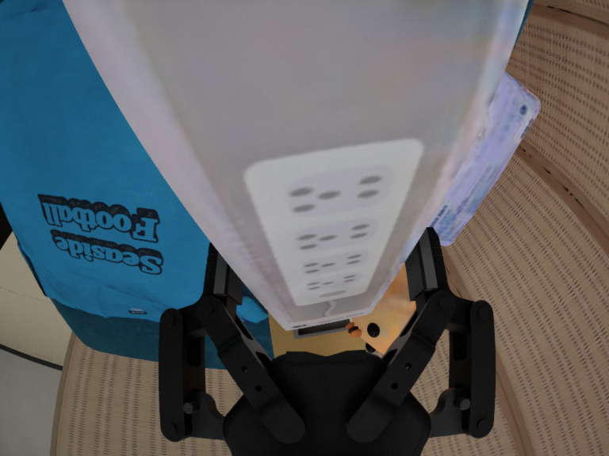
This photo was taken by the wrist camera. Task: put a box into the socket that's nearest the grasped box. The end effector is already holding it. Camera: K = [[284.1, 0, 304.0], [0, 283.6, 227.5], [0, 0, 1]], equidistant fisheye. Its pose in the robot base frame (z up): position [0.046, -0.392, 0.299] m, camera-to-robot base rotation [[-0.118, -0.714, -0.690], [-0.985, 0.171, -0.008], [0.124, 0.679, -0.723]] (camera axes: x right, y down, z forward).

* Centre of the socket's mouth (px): [321, 309]
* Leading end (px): [321, 290]
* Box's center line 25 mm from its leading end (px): [321, 282]
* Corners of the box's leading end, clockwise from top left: [275, 267], [354, 251], [371, 314], [285, 331]
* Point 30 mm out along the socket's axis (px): [321, 307]
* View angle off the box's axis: 16.6°
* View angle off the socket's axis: 5.3°
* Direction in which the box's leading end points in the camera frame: [0.07, 0.49, 0.87]
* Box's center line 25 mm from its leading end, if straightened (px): [321, 285]
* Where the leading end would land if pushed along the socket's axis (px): [321, 308]
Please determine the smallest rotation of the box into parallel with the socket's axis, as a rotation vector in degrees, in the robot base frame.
[0, -7, 0]
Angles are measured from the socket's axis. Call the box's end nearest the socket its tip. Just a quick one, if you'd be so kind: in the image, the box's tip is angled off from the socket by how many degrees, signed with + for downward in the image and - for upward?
+7.3°
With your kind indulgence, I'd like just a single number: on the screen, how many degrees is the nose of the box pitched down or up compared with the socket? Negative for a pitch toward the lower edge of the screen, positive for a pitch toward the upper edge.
-7.3°
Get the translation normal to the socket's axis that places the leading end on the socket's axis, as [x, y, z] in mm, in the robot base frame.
[-1.0, 1.3, 2.3]
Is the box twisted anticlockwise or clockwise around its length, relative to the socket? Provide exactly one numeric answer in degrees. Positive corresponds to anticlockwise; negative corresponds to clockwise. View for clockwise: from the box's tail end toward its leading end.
+1.4
